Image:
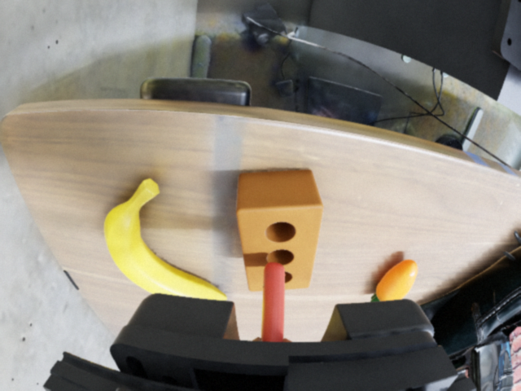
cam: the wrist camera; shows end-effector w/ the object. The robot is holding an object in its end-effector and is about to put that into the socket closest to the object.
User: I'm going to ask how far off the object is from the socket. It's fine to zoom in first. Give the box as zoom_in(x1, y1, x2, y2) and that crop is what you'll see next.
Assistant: zoom_in(210, 230, 330, 350)
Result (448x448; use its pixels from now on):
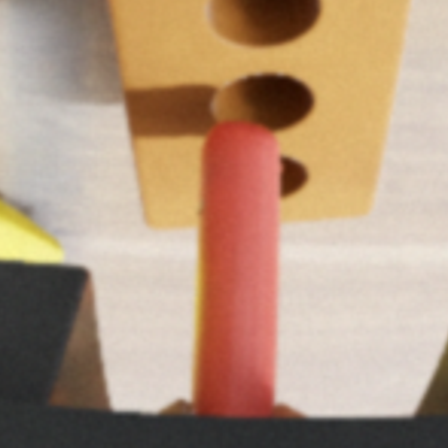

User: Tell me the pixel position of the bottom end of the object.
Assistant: (241, 131)

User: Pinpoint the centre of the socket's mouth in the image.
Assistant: (262, 105)

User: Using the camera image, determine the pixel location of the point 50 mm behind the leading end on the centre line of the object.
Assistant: (211, 372)

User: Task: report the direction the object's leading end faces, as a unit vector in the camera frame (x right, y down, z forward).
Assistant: [0.13, -0.64, 0.76]

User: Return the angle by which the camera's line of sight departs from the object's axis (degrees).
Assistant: 55 deg

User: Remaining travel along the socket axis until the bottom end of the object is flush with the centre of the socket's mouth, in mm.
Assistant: 5.9 mm

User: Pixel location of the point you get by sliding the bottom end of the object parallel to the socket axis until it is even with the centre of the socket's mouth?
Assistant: (239, 107)

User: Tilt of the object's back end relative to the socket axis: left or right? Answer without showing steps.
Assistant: Left

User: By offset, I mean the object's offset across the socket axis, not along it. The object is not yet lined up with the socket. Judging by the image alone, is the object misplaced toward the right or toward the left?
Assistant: Toward the left

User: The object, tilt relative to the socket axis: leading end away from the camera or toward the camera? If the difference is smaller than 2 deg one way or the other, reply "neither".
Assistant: neither
